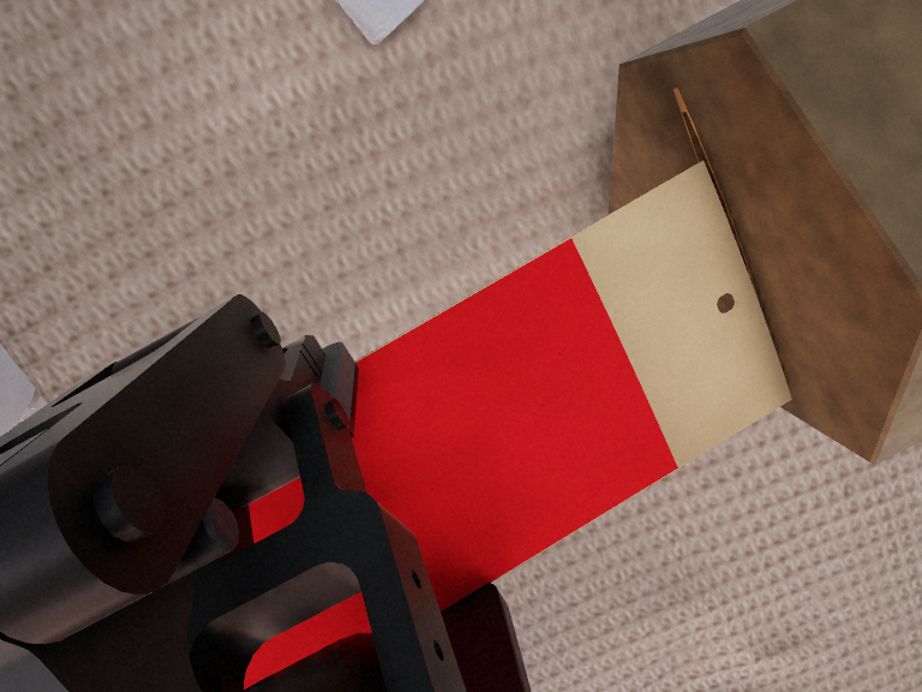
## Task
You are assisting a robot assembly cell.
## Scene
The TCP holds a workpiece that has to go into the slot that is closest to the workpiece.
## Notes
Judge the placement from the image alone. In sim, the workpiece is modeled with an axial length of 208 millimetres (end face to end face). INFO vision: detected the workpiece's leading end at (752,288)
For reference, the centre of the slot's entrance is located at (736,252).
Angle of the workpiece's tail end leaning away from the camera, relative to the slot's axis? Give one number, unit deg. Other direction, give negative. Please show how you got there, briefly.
If it were straight, the workpiece would be seen about 66° from end-on
It's seen about 64° from end-on
Its tail end leans 66 - 64 = 2° closer to the camera, so its leading end points farther from the camera
Answer: -2
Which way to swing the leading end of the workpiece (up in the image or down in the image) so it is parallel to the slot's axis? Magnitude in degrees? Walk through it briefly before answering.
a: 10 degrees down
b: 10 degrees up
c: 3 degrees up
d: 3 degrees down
Leading end at (752,288)
50 mm back along its center line: (581,389)
If it were straight, that would be at (575,382)
The difference has a component of 8.9 px down in the image
At about 4.1 px/mm, that's 8.9 / 4.1 = 2.2 mm
Its tail end leans asin(2.2 / 50) = 3° that way, so its leading end points up in the image
Answer: d
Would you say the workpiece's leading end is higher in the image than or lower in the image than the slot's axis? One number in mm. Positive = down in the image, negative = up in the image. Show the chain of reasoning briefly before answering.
Leading end at (752,288), slot at (736,252)
Gap along the axis ≈ 1.1 mm
Pushed straight in, it lands at (757,285)
Its miss has a component of 39.0 px down in the image
Scale that way ≈ 4.03 px/mm
Offset = 39.0 / 4.03 = 9.7 mm
Answer: 9.7
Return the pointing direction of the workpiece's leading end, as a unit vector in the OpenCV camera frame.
[0.86, -0.50, 0.06]
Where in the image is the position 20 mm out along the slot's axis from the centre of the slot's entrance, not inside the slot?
(665,289)
